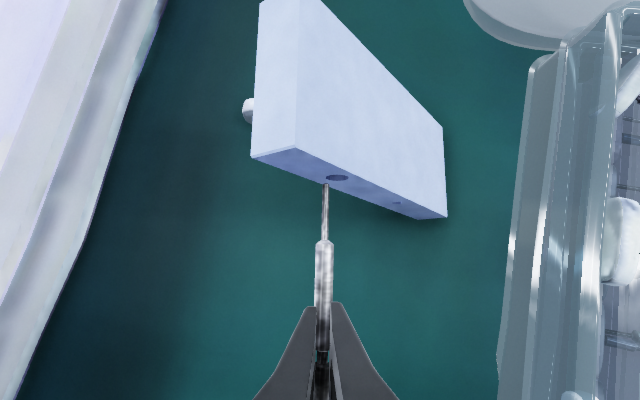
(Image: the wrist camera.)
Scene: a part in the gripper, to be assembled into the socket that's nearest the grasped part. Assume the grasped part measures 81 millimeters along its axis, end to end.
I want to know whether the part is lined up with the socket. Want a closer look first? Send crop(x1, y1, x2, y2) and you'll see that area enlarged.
crop(240, 140, 380, 280)
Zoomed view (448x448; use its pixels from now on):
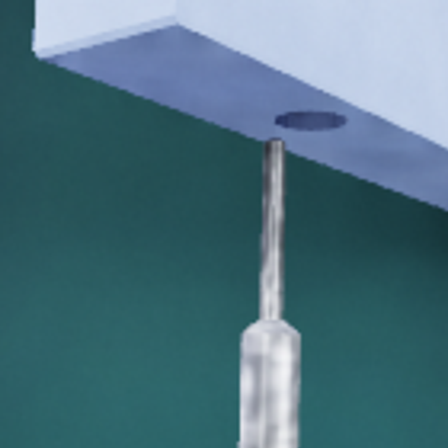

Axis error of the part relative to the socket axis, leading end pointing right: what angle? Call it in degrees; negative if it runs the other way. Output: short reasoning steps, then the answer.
Leading end at [275, 139]
20 mm back along its center line: [270, 342]
If it were straight, that would be at [272, 341]
The difference has a component of 1.9 px left
At about 10.36 px/mm, that's 1.9 / 10.36 = 0.2 mm
Its rear end leans asin(0.2 / 20) = 1° that way, so its leading end points right
So: 1

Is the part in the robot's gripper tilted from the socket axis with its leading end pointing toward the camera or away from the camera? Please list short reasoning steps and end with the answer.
If it were straight, the part would be seen about 75° from end-on
It's seen about 83° from end-on
Its rear end leans 83 - 75 = 8° away from the camera, so its leading end points toward the camera
So: toward

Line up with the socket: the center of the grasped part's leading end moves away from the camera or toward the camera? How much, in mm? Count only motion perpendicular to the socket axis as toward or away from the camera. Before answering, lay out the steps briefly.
Leading end at [275, 139], socket at [311, 121]
Gap along the axis ≈ 3.2 mm
Pushed straight in, it lands at [275, 108]
Its miss has a component of 12.8 px toward the camera
Scale that way ≈ 2.75 px/mm
Offset = 12.8 / 2.75 = 4.7 mm
So: away, 4.7 mm

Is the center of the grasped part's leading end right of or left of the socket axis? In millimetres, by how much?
left, 3.6 mm

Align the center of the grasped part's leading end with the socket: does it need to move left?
no

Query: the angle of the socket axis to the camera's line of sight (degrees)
74°

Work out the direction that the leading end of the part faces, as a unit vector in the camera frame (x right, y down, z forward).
[0.02, -1.00, 0.08]

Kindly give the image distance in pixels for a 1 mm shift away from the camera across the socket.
2.6

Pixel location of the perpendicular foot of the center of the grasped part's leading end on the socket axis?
[310, 151]

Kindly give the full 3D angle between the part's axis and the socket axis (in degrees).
8°
